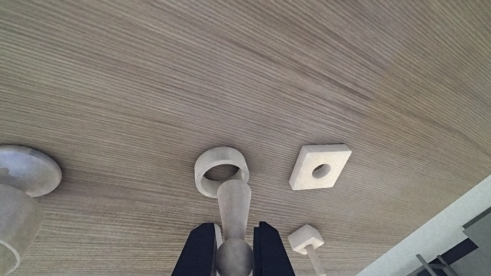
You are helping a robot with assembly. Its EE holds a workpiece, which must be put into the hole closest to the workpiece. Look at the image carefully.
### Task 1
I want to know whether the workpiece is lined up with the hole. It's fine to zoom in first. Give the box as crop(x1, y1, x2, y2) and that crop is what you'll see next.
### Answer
crop(180, 116, 340, 276)
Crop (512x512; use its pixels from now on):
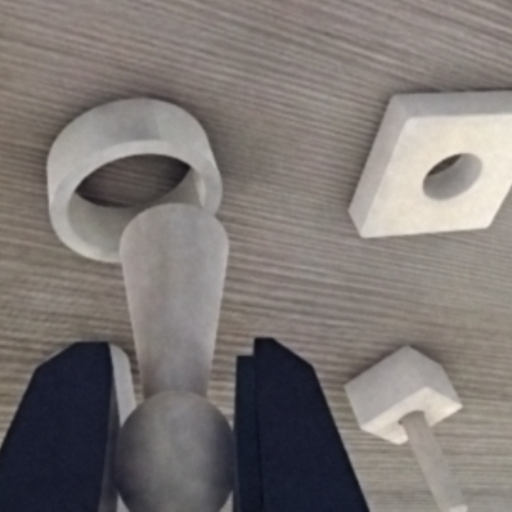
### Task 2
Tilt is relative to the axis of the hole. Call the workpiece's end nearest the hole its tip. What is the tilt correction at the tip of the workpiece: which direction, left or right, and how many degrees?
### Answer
Left, 8.7°
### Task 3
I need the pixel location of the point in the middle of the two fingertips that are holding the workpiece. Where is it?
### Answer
(176, 378)
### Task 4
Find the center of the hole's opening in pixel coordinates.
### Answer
(138, 206)
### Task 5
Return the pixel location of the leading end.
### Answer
(174, 246)
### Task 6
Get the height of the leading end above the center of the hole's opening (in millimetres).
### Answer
14
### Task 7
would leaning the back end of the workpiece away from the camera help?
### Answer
yes
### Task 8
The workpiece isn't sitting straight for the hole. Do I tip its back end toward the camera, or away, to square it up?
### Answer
Away
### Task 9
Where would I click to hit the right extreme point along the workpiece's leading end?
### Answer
(228, 238)
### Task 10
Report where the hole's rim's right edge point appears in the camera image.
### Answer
(206, 190)
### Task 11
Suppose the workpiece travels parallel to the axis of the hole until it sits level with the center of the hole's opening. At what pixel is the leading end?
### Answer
(163, 202)
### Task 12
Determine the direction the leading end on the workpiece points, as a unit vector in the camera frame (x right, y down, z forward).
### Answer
[-0.05, -0.43, 0.90]
